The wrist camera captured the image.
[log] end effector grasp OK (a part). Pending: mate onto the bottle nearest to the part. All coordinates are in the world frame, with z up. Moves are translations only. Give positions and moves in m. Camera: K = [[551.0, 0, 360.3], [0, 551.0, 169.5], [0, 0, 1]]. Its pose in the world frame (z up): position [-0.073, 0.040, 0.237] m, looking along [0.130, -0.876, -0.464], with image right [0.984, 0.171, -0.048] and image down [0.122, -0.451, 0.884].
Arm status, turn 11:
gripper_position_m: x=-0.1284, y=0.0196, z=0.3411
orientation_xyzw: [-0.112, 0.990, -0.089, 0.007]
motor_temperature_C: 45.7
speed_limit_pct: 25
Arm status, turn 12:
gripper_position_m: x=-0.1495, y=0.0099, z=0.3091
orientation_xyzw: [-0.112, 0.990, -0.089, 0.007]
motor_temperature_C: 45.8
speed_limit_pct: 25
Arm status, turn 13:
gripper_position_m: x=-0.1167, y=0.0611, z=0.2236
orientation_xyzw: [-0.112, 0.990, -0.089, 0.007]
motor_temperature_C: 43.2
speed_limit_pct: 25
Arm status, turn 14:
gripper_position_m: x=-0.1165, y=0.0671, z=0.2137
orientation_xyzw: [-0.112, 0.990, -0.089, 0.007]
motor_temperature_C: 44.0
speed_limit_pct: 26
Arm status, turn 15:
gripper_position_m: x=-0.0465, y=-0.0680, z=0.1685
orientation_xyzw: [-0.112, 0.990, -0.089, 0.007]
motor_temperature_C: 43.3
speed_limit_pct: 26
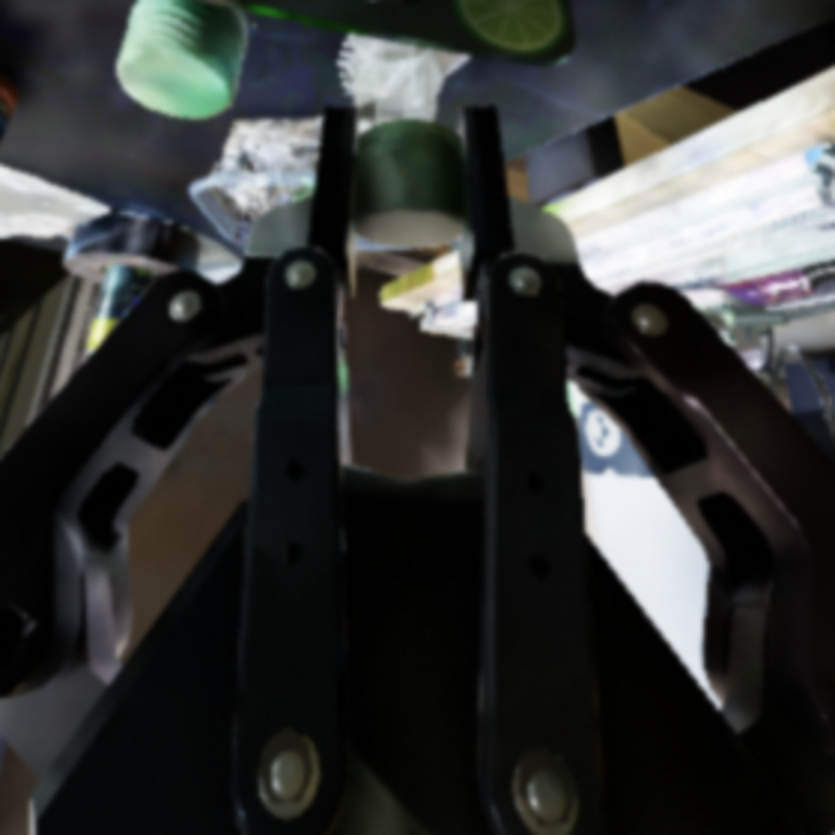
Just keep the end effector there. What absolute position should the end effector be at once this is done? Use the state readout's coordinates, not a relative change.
x=-0.0465, y=-0.0680, z=0.1685

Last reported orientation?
[-0.112, 0.990, -0.089, 0.007]
